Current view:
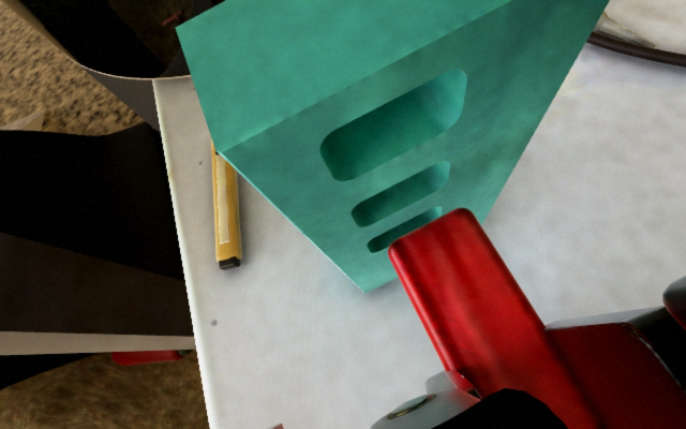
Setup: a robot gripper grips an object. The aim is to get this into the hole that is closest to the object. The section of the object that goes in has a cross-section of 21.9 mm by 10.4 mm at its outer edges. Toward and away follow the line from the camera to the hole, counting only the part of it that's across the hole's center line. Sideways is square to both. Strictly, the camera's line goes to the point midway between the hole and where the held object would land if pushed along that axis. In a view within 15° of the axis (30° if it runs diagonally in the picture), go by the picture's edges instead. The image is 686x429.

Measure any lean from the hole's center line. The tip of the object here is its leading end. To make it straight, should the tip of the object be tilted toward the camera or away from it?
The tip should be tilted 8° away from the camera.
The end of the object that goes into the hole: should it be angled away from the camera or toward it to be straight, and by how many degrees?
Away from the camera, 8°
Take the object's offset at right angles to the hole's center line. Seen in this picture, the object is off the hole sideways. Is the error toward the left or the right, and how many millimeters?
Toward the right, 0.7 mm
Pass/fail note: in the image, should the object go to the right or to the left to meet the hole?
To the left
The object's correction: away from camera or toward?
Away from the camera.
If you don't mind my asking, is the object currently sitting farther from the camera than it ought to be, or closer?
closer
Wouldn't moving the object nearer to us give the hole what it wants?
No
